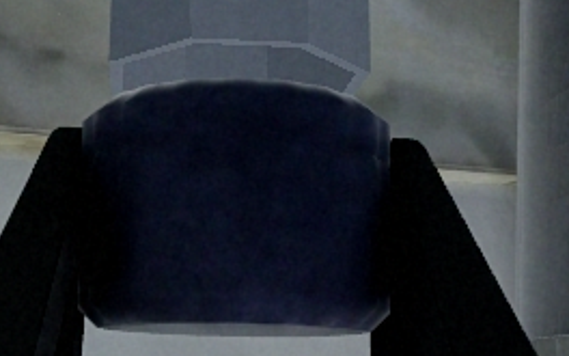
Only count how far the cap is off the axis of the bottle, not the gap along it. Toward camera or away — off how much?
4 mm away from the camera.

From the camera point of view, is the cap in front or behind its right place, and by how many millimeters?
Behind, 4 mm
